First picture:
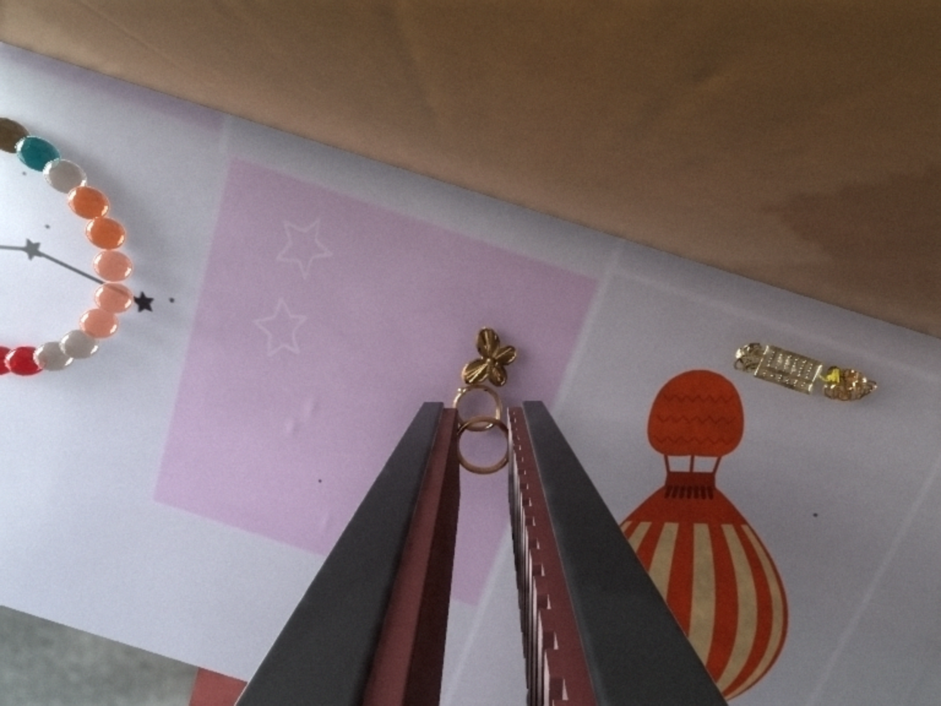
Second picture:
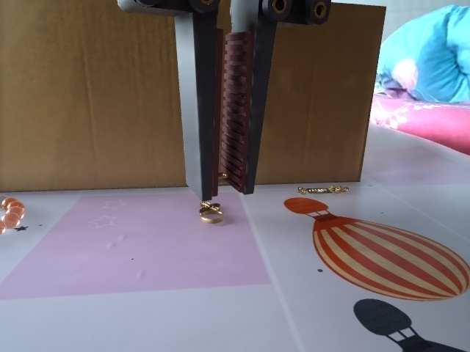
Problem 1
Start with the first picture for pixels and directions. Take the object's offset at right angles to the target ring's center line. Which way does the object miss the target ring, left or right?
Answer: right
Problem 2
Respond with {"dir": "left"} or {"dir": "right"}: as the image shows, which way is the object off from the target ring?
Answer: {"dir": "right"}
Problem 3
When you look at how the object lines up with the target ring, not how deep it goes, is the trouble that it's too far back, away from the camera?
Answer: Yes
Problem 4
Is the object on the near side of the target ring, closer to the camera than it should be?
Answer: No
